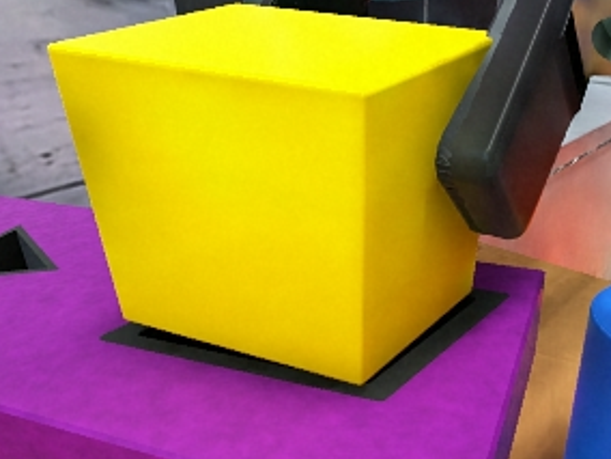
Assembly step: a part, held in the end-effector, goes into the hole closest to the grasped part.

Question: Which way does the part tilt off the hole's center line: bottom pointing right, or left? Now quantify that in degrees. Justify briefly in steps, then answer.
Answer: Bottom at [303, 304]
30 mm back along its center line: [294, 121]
If it were straight, that would be at [287, 112]
The difference has a component of 6.5 px right
At about 7.59 px/mm, that's 6.5 / 7.59 = 0.9 mm
Its upper end leans asin(0.9 / 30) = 2° that way, so its bottom points left
Final answer: Left, 2°
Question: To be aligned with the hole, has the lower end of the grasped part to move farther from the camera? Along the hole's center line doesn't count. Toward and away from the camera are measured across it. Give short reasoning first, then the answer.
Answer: Bottom at [303, 304], hole at [312, 315]
Gap along the axis ≈ 4.2 mm
Pushed straight in, it lands at [305, 327]
Its miss has a component of 11.3 px closer to the camera
Scale that way ≈ 3.2 px/mm
Offset = 11.3 / 3.2 = 3.5 mm
Final answer: Yes
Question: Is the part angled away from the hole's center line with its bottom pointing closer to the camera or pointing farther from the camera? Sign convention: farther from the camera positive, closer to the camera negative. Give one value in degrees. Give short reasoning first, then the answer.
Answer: If it were straight, the part would be seen about 60° from end-on
It's seen about 52° from end-on
Its upper end leans 60 - 52 = 8° closer to the camera, so its bottom points farther from the camera
Final answer: 8
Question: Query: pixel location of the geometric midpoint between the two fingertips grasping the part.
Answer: [342, 183]
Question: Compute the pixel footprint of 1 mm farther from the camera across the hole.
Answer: 3.1
